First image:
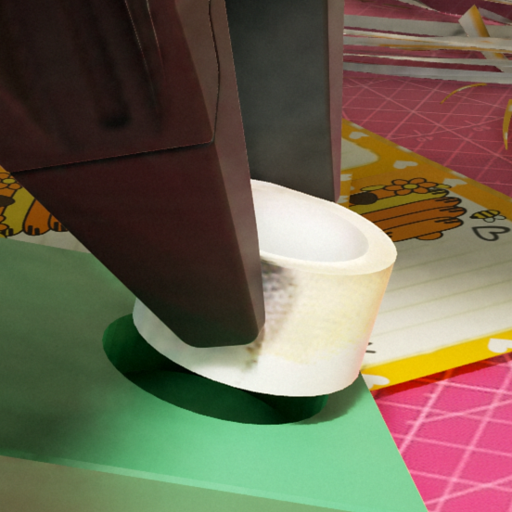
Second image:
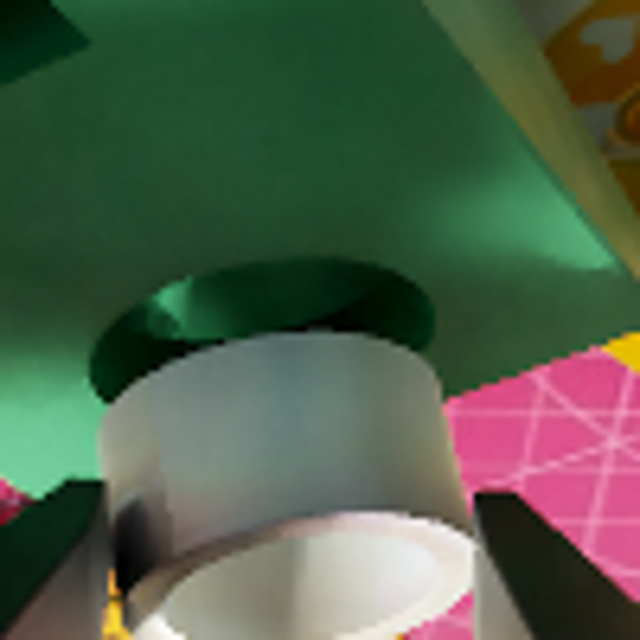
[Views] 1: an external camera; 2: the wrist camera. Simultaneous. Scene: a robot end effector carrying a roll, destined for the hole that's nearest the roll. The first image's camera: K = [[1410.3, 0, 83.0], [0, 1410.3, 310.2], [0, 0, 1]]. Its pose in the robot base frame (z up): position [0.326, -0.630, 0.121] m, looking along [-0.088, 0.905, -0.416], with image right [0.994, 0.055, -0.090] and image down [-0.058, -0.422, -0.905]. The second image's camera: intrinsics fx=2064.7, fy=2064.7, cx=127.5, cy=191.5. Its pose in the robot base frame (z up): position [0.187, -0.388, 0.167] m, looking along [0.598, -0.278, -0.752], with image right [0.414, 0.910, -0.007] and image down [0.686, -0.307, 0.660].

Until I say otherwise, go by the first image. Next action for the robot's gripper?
Move the roll 3.3 mm left and 1.0 mm away from the camera. Then slide it straight in.
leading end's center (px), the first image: [245, 337]
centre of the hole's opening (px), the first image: [215, 363]
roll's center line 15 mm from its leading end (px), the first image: [271, 245]
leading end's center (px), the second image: [268, 420]
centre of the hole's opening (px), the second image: [262, 350]
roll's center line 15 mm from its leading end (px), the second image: [294, 558]
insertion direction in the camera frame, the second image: [-0.13, -0.83, 0.54]
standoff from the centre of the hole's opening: 6.1 mm
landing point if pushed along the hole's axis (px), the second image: [258, 366]
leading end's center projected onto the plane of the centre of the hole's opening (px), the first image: [235, 372]
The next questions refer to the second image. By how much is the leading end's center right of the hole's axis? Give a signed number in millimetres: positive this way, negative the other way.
-0.7
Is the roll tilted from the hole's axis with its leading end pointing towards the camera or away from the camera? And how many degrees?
away, 0.7 deg
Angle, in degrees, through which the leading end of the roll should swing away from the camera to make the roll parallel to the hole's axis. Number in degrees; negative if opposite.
-0.7
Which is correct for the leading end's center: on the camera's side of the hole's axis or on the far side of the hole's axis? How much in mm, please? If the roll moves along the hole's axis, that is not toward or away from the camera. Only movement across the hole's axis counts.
far side, 3.4 mm
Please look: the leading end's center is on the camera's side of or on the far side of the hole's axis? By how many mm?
far side, 3.4 mm
